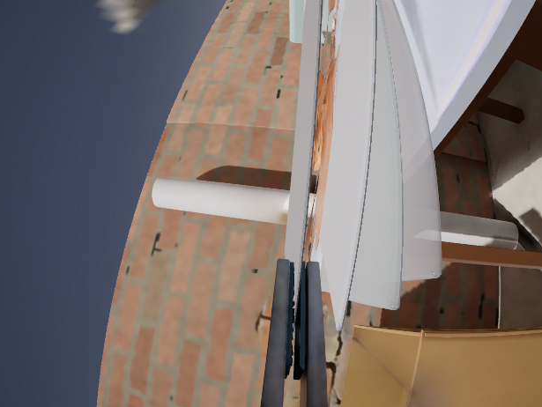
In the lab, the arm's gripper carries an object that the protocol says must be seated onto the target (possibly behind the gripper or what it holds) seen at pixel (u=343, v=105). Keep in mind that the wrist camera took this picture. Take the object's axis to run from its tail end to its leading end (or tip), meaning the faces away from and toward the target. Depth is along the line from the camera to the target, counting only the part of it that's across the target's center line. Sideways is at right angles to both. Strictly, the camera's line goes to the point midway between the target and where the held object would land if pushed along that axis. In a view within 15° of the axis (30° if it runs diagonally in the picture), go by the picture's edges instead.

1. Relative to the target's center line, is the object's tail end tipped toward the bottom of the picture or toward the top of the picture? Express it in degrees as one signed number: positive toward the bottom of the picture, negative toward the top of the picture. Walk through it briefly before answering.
Leading end at (305, 105)
10 mm back along its center line: (290, 104)
If it were straight, that would be at (290, 104)
The difference has a component of 0.0 px toward the top of the picture
At about 1.42 px/mm, that's 0.0 / 1.42 = 0.0 mm
Its tail end leans asin(0.0 / 10) = 0° that way
=> 0
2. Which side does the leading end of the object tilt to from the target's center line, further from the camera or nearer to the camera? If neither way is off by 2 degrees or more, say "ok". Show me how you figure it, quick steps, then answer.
If it were straight, the object would be seen about 92° from end-on
It's seen about 86° from end-on
Its tail end leans 92 - 86 = 6° nearer to the camera, so its leading end points further from the camera
=> further
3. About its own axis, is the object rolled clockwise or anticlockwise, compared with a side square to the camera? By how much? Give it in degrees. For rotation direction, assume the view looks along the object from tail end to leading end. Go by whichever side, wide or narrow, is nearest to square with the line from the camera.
anticlockwise, 14 degrees
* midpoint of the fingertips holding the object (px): (296, 273)
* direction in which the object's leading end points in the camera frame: [1.00, 0.09, -0.01]
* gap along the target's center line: 26.1 mm
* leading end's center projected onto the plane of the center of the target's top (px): (342, 110)
